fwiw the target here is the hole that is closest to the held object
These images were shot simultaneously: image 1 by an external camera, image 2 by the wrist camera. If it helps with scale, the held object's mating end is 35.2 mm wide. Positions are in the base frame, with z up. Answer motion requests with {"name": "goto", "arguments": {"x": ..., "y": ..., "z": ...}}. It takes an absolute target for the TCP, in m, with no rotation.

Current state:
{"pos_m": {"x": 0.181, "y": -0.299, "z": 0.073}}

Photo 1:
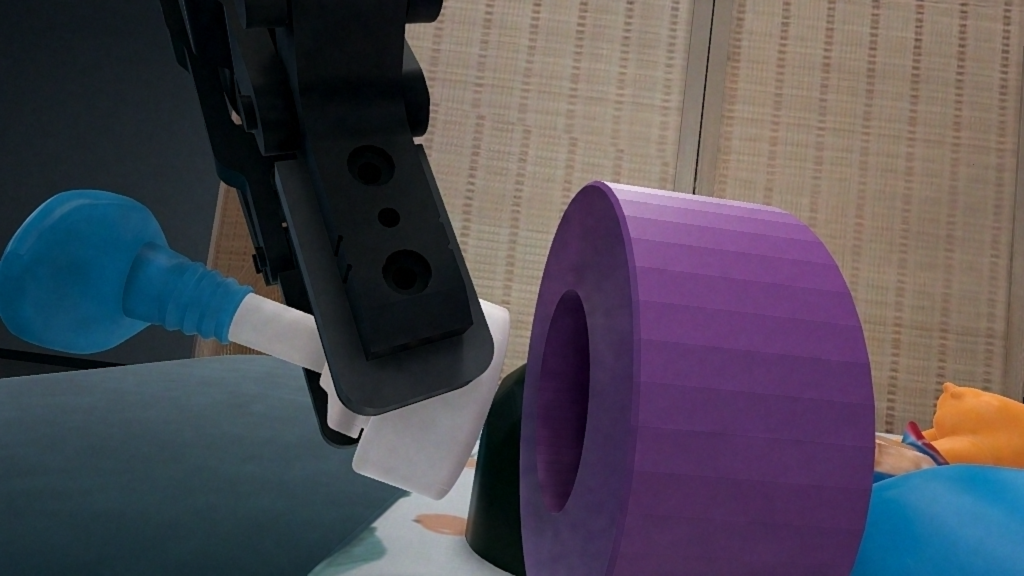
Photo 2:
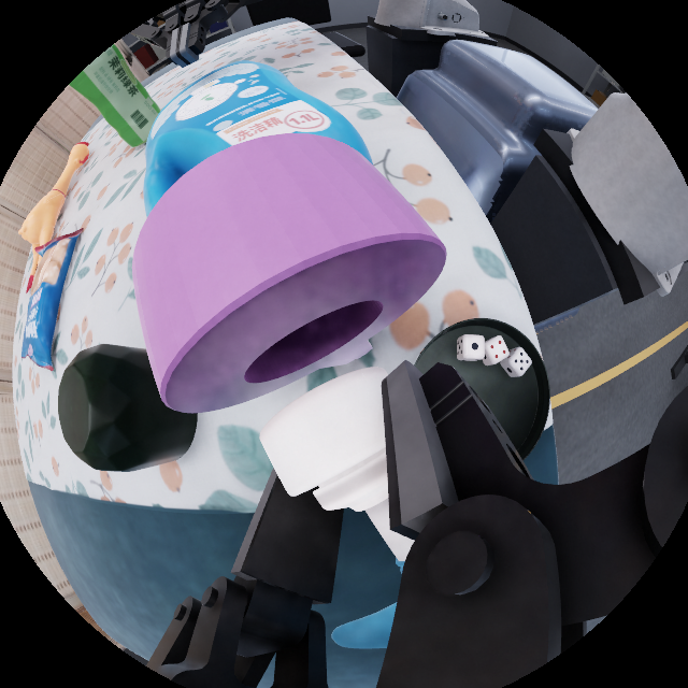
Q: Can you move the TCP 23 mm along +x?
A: {"name": "goto", "arguments": {"x": 0.204, "y": -0.299, "z": 0.073}}
